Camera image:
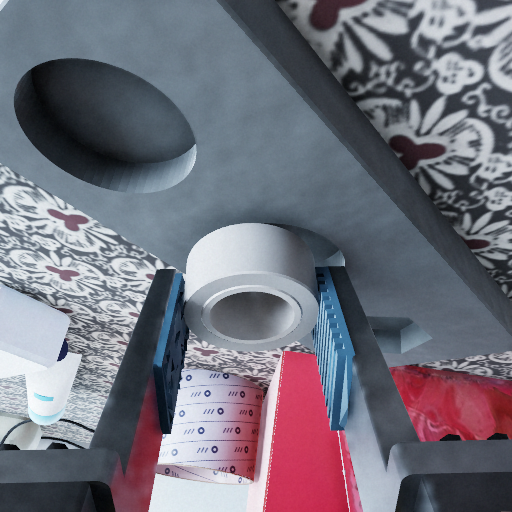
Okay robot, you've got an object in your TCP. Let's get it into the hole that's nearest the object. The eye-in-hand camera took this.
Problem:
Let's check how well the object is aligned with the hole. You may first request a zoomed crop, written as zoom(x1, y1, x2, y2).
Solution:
zoom(90, 110, 390, 410)
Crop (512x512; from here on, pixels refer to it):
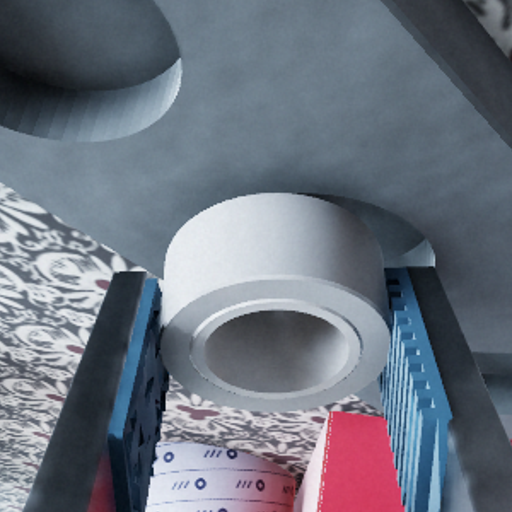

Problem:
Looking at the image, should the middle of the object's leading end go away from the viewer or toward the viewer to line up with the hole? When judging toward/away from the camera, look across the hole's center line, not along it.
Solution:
Away

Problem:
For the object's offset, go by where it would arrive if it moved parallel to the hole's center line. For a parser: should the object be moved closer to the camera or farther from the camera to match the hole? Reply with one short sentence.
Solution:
It should be moved farther from the camera.

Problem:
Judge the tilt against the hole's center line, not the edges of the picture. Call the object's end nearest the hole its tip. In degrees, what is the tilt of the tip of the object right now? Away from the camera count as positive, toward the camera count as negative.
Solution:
+11°

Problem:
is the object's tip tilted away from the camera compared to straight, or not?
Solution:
yes
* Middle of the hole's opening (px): (320, 259)
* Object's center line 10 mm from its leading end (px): (275, 312)
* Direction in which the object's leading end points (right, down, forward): [-0.02, -0.74, 0.67]
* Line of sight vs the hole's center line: 59°
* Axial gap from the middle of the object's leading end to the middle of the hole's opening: 7 mm
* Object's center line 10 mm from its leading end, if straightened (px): (267, 317)
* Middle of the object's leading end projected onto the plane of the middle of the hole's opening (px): (278, 238)
